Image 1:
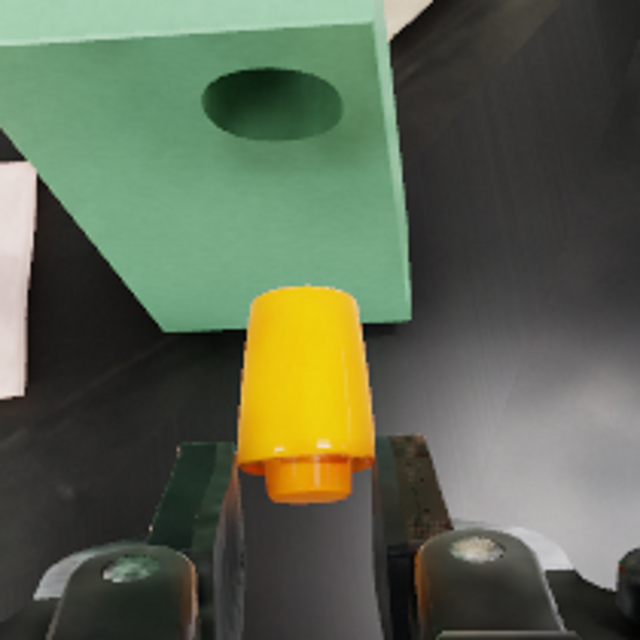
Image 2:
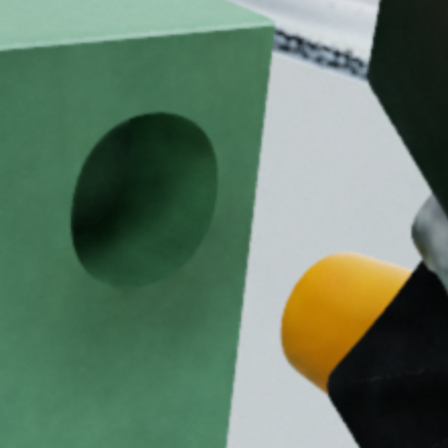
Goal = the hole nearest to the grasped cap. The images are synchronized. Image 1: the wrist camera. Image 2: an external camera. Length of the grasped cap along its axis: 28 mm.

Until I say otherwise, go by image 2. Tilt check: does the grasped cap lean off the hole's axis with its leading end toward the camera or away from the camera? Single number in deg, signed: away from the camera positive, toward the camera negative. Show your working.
Leading end at [330, 314]
10 mm back along its center line: [388, 343]
If it were straight, that would be at [387, 342]
The difference has a component of 1.7 px away from the camera
At about 6.49 px/mm, that's 1.7 / 6.49 = 0.3 mm
Its back end leans asin(0.3 / 10) = 2° that way, so its leading end points toward the camera
Answer: -2
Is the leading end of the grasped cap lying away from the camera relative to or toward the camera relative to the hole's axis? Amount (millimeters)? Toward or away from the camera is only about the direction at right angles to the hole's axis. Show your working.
Image 2: leading end at [330, 314], hole at [145, 200]
Image 1: leading end at [303, 302], hole at [273, 106]
Let g be the gap along the axis, d the offset away from image 2's camera, and s the offset downward in image 2
s ≈ 2.4 mm
In image 2 it looks 23.8 mm out along the axis: 0.67 g + 0.75 d = 23.8
In image 1 it looks 4.7 mm across the axis (right is positive): 0.96 d - 0.28 s = 4.7
Solving: g = 29.3 mm, d = 5.6 mm
Answer: away, 5.6 mm
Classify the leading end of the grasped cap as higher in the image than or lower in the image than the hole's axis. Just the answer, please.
lower
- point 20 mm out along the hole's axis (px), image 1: [271, 229]
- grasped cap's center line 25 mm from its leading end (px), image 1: [307, 479]
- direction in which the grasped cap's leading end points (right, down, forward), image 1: [-0.04, -0.93, 0.36]
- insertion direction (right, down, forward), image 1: [-0.02, -0.93, 0.37]
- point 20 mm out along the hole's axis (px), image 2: [253, 252]
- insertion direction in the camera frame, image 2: [-0.68, -0.30, 0.67]
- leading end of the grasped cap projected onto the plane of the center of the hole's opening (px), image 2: [168, 235]
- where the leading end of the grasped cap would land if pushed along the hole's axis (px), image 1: [303, 120]
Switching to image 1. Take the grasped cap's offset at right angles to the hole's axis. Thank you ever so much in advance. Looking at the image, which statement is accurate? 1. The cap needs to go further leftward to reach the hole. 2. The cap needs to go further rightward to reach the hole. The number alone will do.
1
